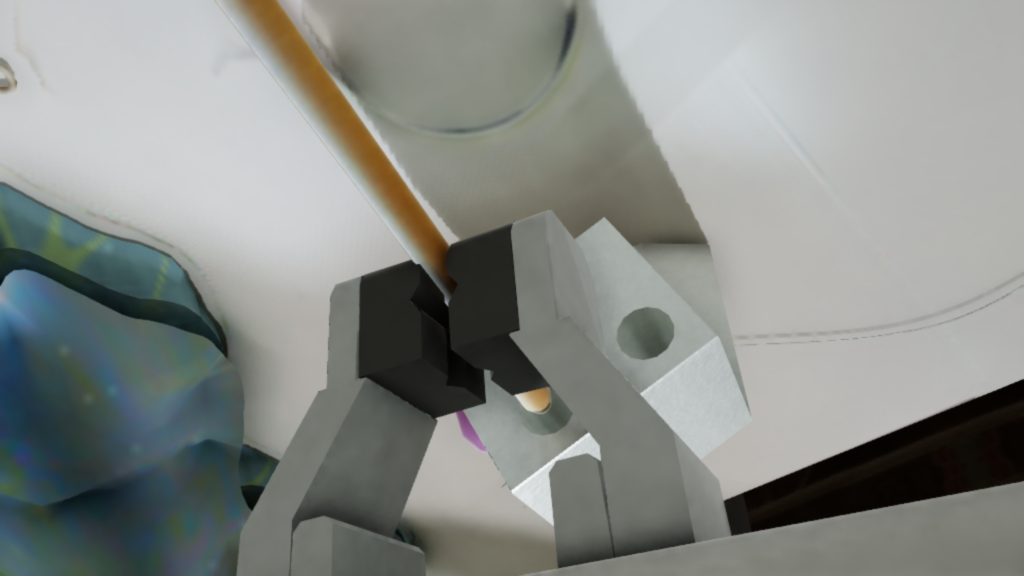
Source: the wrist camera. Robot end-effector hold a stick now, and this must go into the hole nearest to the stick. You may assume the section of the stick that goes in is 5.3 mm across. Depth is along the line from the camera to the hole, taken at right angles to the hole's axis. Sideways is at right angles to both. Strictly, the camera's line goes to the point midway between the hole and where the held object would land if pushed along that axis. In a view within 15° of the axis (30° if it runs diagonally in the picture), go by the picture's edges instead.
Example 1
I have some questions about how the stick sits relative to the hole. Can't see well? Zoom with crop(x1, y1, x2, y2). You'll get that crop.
crop(480, 340, 600, 460)
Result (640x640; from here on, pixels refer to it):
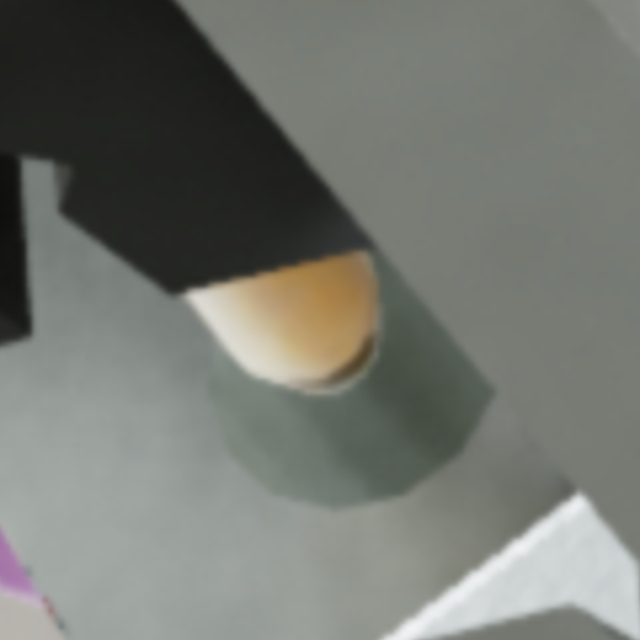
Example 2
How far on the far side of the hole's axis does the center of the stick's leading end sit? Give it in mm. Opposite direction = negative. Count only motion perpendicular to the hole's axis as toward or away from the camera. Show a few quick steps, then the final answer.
Leading end at (332, 351), hole at (354, 359)
Gap along the axis ≈ 1.9 mm
Pushed straight in, it lands at (354, 374)
Its miss has a component of 10.9 px toward the camera
Scale that way ≈ 27.52 px/mm
Offset = 10.9 / 27.52 = 0.4 mm
Answer: -0.4
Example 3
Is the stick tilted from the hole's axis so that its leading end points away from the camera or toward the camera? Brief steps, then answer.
If it were straight, the stick would be seen about 31° from end-on
It's seen about 42° from end-on
Its rear end leans 42 - 31 = 11° away from the camera, so its leading end points toward the camera
Answer: Toward
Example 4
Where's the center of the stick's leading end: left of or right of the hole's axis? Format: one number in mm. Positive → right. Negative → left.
-0.3
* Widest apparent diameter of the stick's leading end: 142 px
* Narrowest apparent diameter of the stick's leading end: 104 px
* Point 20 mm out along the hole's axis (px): (103, 82)
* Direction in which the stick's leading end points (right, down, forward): [0.42, 0.64, 0.64]
